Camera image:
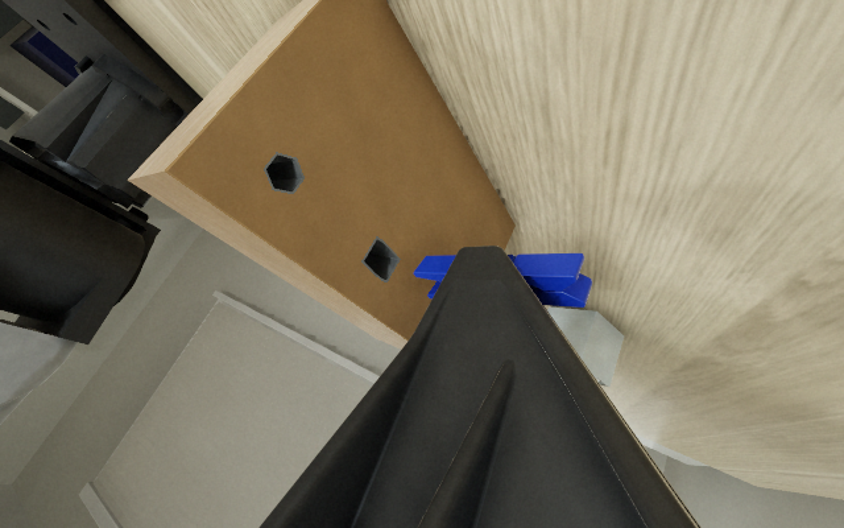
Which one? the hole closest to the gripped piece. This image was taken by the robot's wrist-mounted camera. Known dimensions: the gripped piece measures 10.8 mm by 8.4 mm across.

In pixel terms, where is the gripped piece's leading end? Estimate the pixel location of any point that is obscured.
(427, 277)
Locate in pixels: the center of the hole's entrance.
(381, 260)
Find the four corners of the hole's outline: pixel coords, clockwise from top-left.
(377, 238), (398, 258), (385, 281), (363, 262)
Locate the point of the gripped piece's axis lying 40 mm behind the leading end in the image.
(562, 279)
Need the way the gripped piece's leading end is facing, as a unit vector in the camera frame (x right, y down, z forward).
[-0.75, 0.01, 0.67]
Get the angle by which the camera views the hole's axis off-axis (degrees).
41°
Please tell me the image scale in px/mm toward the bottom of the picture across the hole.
3.1
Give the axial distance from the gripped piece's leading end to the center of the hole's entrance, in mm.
17.8 mm
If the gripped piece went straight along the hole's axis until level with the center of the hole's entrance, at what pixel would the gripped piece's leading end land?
(388, 269)
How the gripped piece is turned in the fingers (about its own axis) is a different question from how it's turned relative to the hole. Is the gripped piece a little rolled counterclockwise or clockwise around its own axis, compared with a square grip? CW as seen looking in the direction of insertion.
Clockwise
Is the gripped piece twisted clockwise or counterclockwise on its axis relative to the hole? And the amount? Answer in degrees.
Clockwise, 17°
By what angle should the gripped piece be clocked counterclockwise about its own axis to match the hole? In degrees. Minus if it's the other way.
17
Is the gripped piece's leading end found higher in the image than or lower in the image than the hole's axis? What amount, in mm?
Lower, 2.4 mm
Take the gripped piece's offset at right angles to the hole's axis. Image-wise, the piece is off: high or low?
Low
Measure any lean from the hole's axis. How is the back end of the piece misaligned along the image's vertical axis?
Tilted up
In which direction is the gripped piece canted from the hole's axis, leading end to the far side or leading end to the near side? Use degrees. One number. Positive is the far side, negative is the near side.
0
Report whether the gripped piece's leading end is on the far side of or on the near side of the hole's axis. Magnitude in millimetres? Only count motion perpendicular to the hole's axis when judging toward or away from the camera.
Far side, 3.5 mm
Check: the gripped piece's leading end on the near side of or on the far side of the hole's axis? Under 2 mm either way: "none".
Far side
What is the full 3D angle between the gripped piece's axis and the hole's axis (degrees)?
8°
